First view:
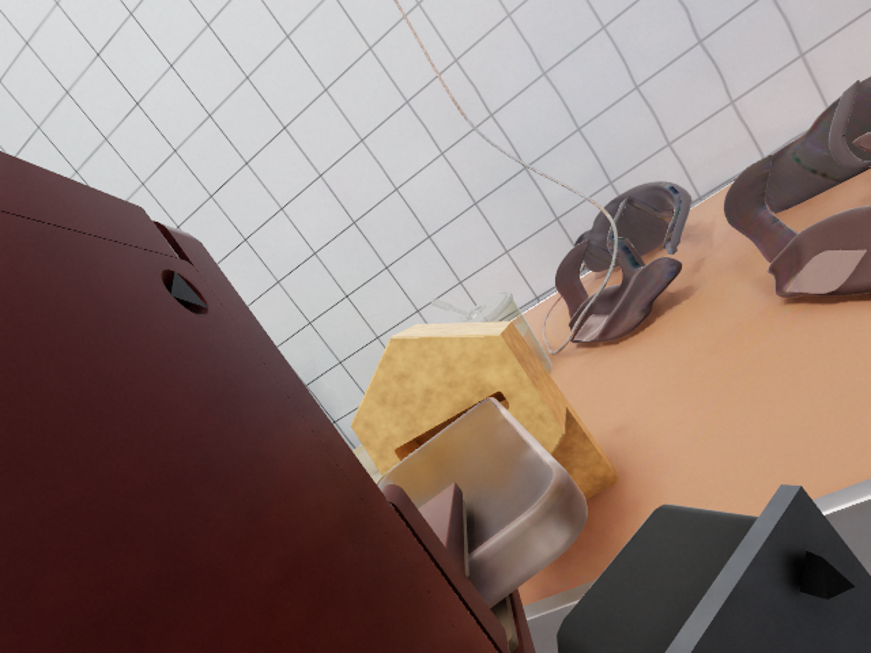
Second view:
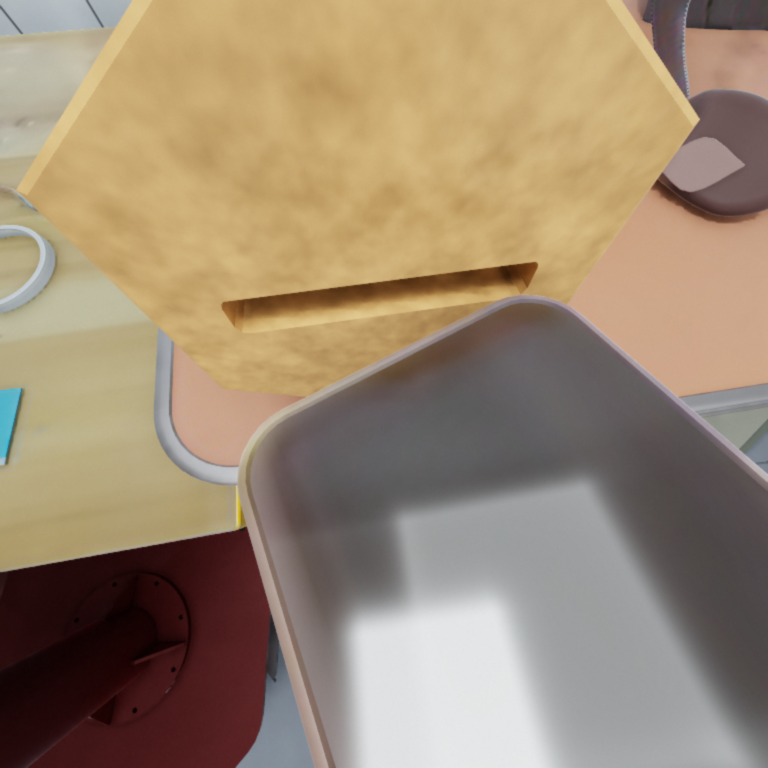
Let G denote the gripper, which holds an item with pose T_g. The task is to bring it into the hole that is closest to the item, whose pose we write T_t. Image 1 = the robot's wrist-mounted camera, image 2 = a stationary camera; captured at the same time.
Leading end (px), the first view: (440, 443)
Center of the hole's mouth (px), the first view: (449, 430)
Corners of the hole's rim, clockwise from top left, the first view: (393, 450), (500, 389), (511, 407), (403, 466)
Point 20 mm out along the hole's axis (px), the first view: (440, 443)
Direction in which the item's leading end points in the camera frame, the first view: [0.02, 0.04, 1.00]
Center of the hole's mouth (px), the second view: (384, 299)
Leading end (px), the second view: (396, 361)
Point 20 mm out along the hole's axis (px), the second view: (398, 362)
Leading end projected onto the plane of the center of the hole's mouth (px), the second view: (383, 299)
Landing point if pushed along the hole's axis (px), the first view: (449, 430)
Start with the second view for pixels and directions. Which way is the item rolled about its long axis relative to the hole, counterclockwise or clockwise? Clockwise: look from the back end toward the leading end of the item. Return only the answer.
Counterclockwise
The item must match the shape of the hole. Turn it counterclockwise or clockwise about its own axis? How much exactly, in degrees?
Clockwise, 4.1°
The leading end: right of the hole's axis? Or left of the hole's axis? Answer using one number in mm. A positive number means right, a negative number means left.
-0.5
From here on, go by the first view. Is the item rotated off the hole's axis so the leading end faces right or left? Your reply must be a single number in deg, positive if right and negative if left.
-15.1
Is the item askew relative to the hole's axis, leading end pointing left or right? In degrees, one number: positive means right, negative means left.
-15.1
